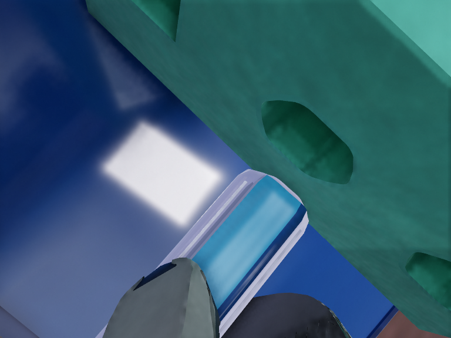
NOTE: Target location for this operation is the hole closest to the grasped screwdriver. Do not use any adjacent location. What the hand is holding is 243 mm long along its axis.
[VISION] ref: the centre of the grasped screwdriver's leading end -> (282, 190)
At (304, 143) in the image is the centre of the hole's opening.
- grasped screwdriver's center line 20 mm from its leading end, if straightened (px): (232, 245)
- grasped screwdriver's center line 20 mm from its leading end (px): (233, 248)
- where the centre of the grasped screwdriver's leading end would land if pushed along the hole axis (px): (302, 167)
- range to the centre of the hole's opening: 10.2 cm

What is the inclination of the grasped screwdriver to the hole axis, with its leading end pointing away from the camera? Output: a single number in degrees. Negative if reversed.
-4

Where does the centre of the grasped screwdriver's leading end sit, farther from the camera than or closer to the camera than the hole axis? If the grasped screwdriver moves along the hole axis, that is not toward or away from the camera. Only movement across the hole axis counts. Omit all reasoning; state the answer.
farther
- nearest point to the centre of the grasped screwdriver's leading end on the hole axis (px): (281, 168)
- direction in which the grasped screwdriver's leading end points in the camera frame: [0.65, -0.73, 0.22]

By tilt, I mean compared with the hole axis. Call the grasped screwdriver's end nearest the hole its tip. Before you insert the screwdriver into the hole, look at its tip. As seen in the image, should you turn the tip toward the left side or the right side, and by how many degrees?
The right side, 2 degrees

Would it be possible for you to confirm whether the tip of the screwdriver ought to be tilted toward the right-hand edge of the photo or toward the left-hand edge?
It ought to be tilted toward the right-hand edge.
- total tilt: 4 degrees
